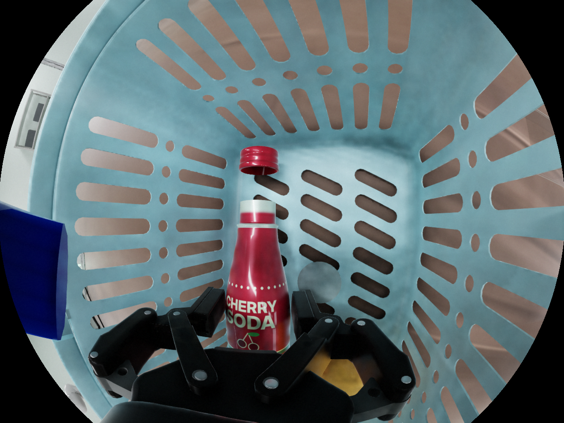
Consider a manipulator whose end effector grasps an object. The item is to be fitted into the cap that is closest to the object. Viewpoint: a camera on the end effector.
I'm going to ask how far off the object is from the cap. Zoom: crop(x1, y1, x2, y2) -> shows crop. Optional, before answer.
crop(170, 110, 370, 310)
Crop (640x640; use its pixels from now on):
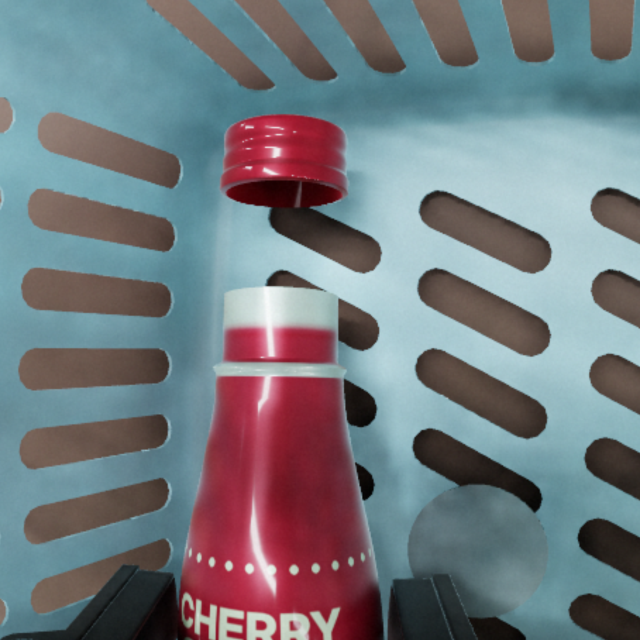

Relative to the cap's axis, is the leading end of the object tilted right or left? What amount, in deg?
1 deg right

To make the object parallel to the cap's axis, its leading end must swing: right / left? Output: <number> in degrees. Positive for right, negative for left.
-1

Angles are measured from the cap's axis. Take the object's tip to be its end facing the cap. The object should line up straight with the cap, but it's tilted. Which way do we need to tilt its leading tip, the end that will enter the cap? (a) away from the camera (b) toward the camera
b

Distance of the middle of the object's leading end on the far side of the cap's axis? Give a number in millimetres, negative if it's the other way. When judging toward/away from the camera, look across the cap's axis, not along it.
+3.0
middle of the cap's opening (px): [284, 194]
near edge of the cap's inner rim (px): [284, 179]
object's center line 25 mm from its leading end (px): [279, 396]
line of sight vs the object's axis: 81 deg
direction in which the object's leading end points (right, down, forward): [0.01, -0.99, 0.11]
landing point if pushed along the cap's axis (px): [283, 197]
